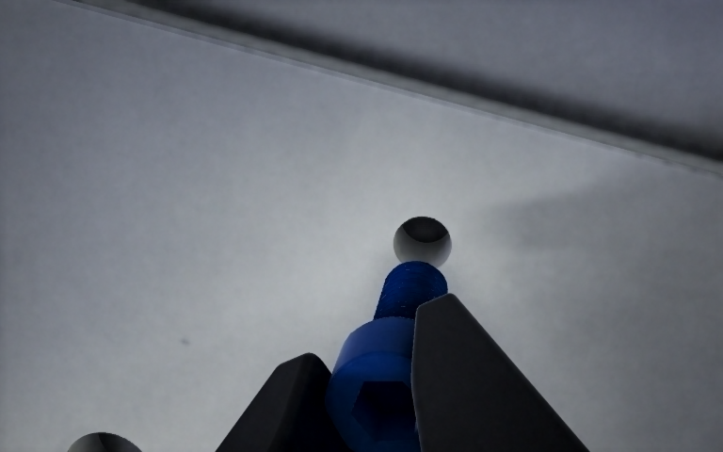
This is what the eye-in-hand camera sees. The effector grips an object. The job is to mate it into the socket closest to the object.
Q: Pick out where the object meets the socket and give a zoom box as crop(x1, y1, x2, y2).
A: crop(310, 140, 580, 410)
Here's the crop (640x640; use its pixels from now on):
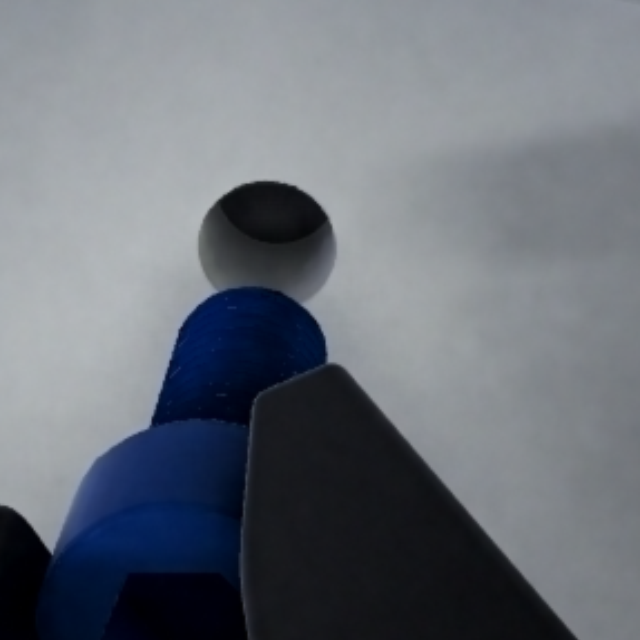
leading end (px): (252, 350)
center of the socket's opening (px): (266, 247)
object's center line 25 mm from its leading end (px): (196, 600)
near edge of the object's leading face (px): (263, 282)
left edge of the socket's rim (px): (199, 236)
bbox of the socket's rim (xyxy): [199, 182, 334, 310]
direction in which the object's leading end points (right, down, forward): [0.16, -0.36, 0.92]
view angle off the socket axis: 19°
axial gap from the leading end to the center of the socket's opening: 22 mm
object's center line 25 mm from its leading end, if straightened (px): (217, 572)
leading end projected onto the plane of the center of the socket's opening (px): (272, 224)

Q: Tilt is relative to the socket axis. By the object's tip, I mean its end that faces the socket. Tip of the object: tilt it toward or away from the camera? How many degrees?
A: Away, 4°

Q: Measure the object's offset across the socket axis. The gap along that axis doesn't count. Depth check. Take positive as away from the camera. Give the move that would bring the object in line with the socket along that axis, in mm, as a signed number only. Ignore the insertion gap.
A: +2

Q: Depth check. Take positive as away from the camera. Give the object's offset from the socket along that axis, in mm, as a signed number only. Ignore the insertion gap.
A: -2

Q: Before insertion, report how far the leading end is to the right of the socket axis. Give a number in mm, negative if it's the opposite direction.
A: 0
